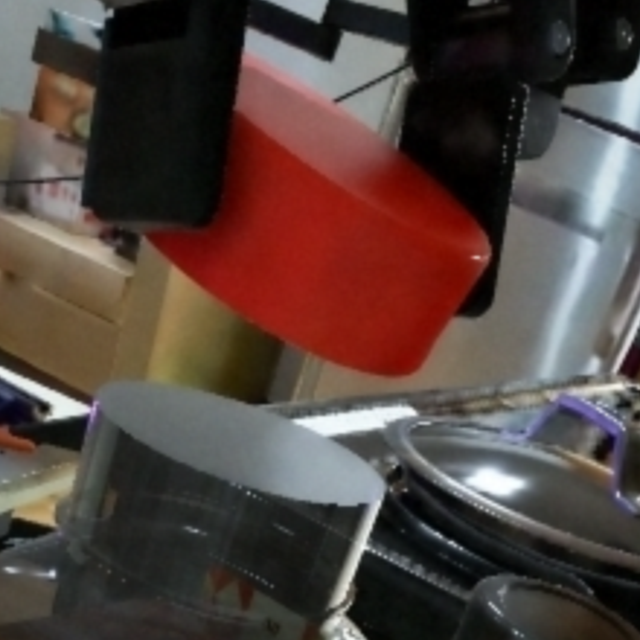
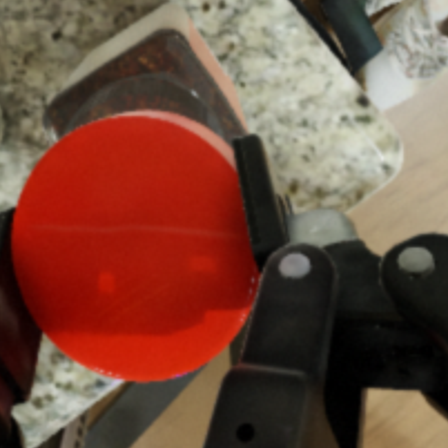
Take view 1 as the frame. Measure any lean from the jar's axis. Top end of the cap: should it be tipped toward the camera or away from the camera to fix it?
away
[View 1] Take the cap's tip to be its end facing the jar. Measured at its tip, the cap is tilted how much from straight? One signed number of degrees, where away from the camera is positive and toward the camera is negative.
+9°
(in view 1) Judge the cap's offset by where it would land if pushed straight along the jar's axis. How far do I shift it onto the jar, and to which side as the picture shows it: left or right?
3.8 mm to the right
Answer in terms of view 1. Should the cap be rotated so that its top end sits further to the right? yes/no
no
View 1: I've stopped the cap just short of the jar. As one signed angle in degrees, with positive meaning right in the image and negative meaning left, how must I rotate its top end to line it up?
-13°
